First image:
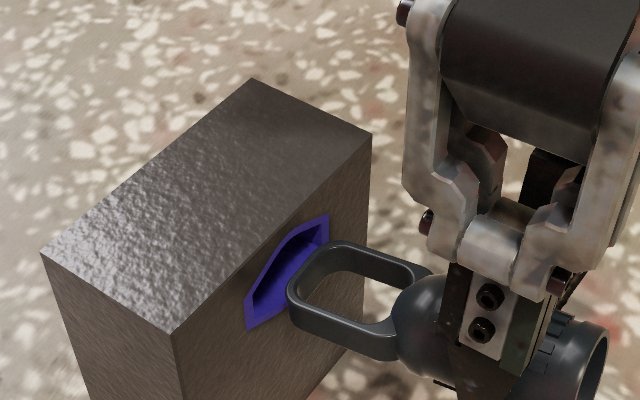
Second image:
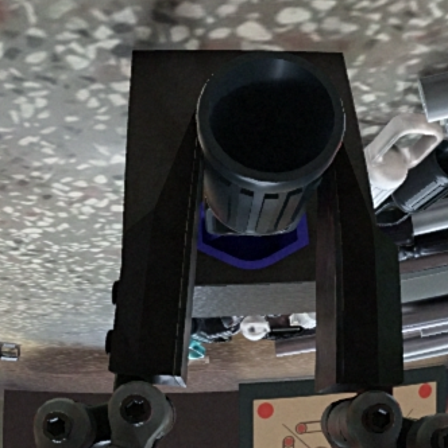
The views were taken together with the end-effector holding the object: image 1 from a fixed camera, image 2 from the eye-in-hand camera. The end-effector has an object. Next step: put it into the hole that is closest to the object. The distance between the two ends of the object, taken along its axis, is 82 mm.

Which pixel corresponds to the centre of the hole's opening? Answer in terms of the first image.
[288, 270]

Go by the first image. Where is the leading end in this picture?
[303, 276]

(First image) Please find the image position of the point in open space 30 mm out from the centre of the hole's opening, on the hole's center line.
[377, 320]

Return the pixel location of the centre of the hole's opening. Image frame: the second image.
[249, 226]

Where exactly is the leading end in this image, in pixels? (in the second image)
[249, 220]

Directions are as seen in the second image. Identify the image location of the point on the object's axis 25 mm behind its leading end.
[253, 199]

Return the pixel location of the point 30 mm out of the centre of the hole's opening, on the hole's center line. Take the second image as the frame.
[260, 185]

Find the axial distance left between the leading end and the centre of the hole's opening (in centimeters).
0.48

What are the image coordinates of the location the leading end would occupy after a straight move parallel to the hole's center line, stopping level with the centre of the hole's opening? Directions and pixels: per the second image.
[247, 226]

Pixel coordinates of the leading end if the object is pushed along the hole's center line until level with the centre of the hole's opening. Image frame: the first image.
[290, 268]

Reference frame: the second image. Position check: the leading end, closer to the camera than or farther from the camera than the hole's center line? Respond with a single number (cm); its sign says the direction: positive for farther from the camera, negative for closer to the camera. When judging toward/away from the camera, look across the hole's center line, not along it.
-0.04

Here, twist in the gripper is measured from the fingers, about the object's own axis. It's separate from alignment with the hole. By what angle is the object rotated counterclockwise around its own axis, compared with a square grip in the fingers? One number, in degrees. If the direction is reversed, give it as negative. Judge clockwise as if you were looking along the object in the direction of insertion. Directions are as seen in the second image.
4

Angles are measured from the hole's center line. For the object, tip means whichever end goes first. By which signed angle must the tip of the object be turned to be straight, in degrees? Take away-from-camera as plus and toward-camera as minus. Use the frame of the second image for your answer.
-10°

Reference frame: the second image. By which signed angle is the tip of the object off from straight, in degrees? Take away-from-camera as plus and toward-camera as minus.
+10°

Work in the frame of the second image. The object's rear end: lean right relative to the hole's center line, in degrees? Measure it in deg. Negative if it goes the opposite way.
-1

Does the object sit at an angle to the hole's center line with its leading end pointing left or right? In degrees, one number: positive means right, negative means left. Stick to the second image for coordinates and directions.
1

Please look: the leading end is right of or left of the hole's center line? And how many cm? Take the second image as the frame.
0.05 cm left

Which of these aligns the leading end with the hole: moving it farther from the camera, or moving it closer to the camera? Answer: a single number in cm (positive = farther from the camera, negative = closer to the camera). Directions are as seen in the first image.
-0.02
